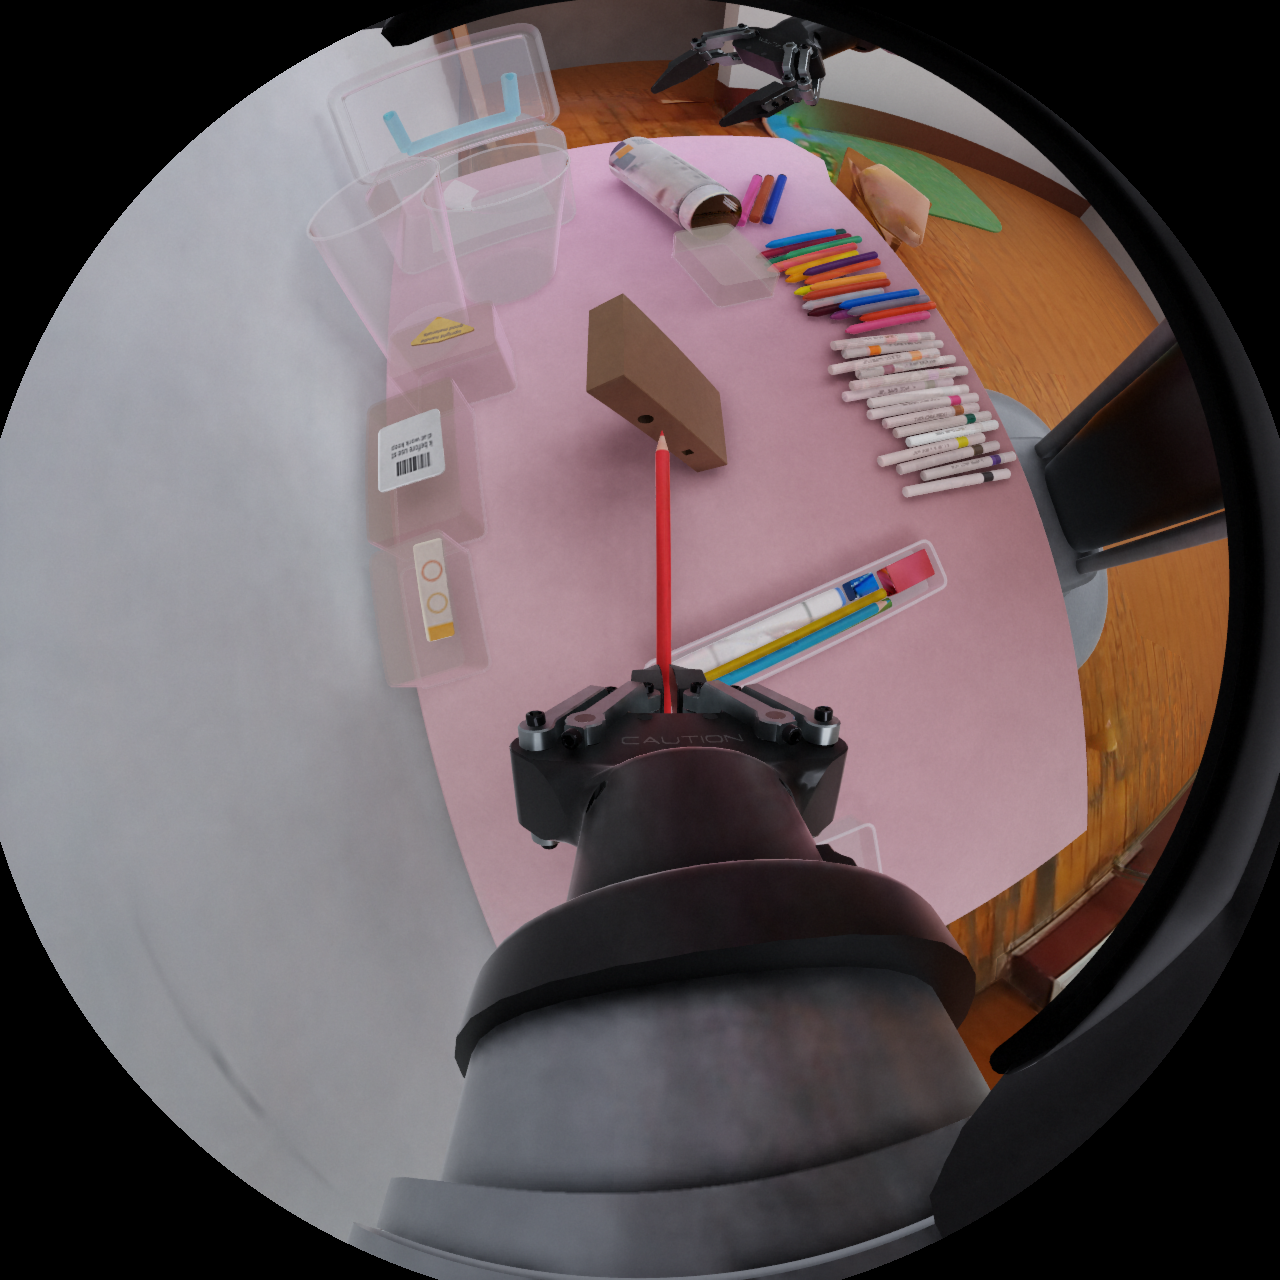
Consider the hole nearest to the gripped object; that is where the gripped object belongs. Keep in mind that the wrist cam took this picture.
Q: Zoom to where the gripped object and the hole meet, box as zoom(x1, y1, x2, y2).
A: zoom(610, 410, 710, 510)
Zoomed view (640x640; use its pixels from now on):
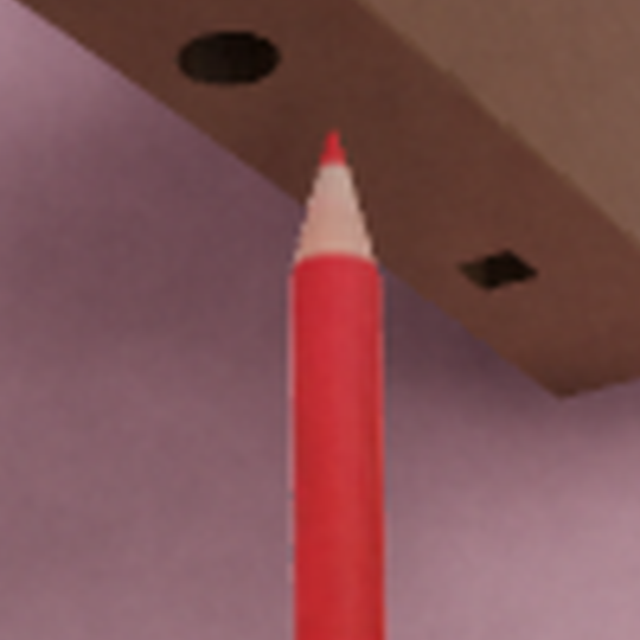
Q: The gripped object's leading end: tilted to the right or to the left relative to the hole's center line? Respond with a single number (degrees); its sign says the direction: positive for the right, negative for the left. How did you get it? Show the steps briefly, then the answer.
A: Leading end at (332, 134)
30 mm back along its center line: (337, 455)
If it were straight, that would be at (348, 446)
The difference has a component of 11.0 px to the left
At about 12.28 px/mm, that's 11.0 / 12.28 = 0.9 mm
Its back end leans asin(0.9 / 30) = 2° that way, so its leading end points to the right
=> 2
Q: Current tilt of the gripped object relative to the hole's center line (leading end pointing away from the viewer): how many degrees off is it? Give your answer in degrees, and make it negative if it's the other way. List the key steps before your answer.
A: If it were straight, the gripped object would be seen about 59° from end-on
It's seen about 63° from end-on
Its back end leans 63 - 59 = 4° away from the viewer, so its leading end points toward the viewer
=> -4
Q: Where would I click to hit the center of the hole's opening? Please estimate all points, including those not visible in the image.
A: (228, 59)
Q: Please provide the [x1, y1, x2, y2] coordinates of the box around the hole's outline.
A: [176, 31, 280, 85]
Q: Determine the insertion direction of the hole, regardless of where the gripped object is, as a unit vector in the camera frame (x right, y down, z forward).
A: [-0.03, -1.00, 0.09]
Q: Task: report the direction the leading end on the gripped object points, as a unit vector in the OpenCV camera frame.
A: [0.00, -1.00, 0.02]
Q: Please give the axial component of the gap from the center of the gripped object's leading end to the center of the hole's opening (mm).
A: 9.7 mm
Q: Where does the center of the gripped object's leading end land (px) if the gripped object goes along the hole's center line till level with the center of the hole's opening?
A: (327, 40)
